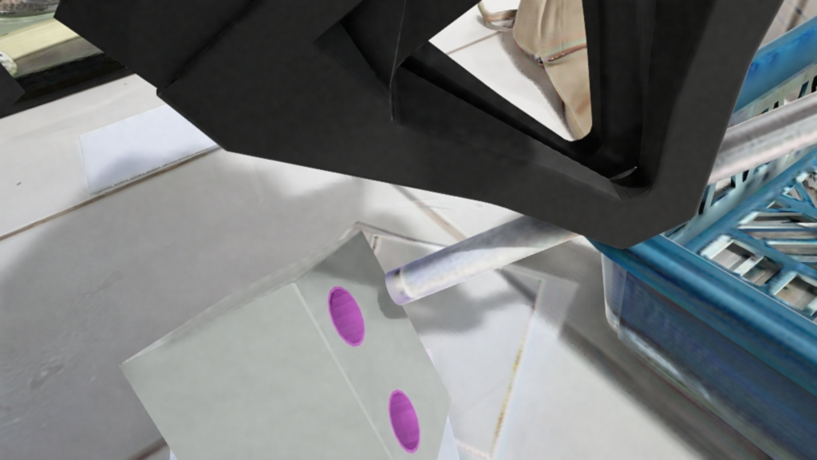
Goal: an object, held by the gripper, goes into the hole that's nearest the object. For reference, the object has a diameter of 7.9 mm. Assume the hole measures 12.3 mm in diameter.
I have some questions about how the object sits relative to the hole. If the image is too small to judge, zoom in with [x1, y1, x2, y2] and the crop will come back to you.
[270, 160, 500, 390]
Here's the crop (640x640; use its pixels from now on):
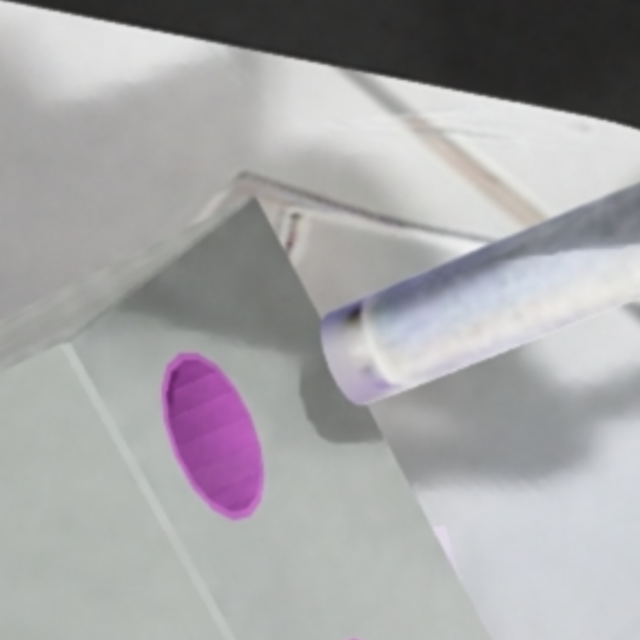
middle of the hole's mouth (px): (215, 434)
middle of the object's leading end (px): (346, 358)
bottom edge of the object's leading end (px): (364, 405)
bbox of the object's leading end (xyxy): [320, 312, 370, 405]
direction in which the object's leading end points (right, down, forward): [-0.87, 0.39, 0.31]
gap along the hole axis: 10.5 mm
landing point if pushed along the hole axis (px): (236, 407)

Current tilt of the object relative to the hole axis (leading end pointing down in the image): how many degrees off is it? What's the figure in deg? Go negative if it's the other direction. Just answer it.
-1.3

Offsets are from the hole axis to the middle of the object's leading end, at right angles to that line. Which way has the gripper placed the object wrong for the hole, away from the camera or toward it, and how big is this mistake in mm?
Away from the camera, 5.0 mm.

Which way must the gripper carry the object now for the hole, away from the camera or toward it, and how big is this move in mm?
Toward the camera, 5.0 mm.

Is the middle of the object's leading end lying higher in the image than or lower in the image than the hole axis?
higher
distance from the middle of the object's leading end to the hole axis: 5.2 mm
